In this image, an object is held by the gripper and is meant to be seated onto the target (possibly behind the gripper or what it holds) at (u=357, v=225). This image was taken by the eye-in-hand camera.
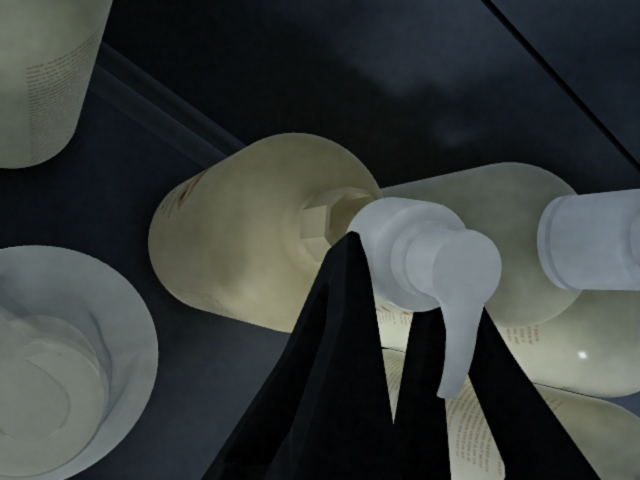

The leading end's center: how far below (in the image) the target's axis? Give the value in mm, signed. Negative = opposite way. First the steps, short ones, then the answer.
Leading end at (390, 247), target at (357, 225)
Gap along the axis ≈ 6.6 mm
Pushed straight on, it lands at (377, 248)
Its miss has a component of 24.2 px down in the image
Scale that way ≈ 3.32 px/mm
Offset = 24.2 / 3.32 = 7.3 mm
Answer: 7.3

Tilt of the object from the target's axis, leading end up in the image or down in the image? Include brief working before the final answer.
Leading end at (390, 247)
30 mm back along its center line: (444, 264)
If it were straight, that would be at (465, 243)
The difference has a component of 18.2 px down in the image
At about 4.17 px/mm, that's 18.2 / 4.17 = 4.4 mm
Its back end leans asin(4.4 / 30) = 8° that way, so its leading end points up in the image
Answer: up

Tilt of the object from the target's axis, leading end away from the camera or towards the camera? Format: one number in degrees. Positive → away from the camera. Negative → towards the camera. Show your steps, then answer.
If it were straight, the object would be seen about 37° from end-on
It's seen about 26° from end-on
Its back end leans 37 - 26 = 11° towards the camera, so its leading end points away from the camera
Answer: 11

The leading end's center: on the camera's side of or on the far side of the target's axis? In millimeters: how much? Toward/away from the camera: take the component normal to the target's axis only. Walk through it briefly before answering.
Leading end at (390, 247), target at (357, 225)
Gap along the axis ≈ 6.6 mm
Pushed straight on, it lands at (377, 248)
Its miss has a component of 17.7 px away from the camera
Scale that way ≈ 2.76 px/mm
Offset = 17.7 / 2.76 = 6.4 mm
Answer: far side, 6.4 mm

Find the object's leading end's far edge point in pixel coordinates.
(435, 244)

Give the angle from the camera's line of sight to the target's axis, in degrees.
33°
